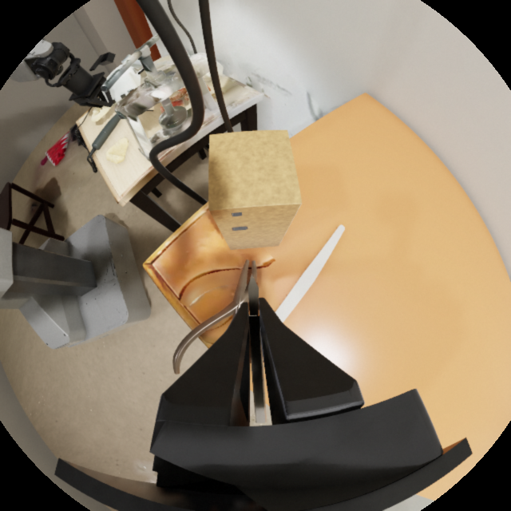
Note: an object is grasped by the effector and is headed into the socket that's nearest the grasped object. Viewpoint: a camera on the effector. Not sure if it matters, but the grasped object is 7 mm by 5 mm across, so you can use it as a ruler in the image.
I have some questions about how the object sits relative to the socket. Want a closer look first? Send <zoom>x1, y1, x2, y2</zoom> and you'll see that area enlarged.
<zoom>170, 220, 300, 350</zoom>
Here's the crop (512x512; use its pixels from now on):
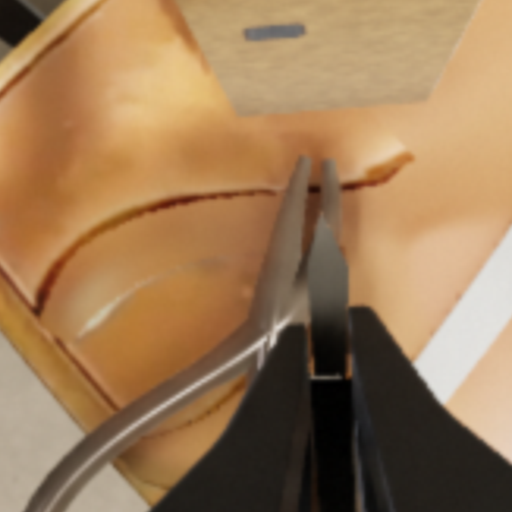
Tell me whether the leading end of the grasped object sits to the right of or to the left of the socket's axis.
Right
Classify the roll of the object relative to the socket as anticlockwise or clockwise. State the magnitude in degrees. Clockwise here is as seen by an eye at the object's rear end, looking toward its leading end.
Can't tell exactly from this view: somewhere between 15.0 deg clockwise and 16.0 deg anticlockwise. I'd look again from closer, or from another side.
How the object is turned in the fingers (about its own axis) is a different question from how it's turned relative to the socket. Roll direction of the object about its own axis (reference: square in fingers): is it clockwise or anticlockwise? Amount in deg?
Can't tell exactly from this view: somewhere between 4.0 deg clockwise and 27.0 deg anticlockwise. A closer look or another angle would help.
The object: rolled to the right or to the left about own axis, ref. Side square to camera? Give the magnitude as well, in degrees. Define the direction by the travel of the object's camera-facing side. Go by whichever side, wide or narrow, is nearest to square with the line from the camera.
Unclear from this view: probably between 16.0 deg left and 15.0 deg right. A closer look or another angle would help.
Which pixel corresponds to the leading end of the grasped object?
[321, 211]
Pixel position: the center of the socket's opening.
[274, 32]
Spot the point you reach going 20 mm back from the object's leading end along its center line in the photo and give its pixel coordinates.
[329, 348]
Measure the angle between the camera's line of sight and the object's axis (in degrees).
87.0
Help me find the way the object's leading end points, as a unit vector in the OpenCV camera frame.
[-0.06, -0.99, 0.14]
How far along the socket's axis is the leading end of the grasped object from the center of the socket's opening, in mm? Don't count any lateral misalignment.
27.4 mm
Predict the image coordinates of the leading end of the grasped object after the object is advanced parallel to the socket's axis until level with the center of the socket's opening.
[307, 30]
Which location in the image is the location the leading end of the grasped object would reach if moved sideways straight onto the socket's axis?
[288, 213]
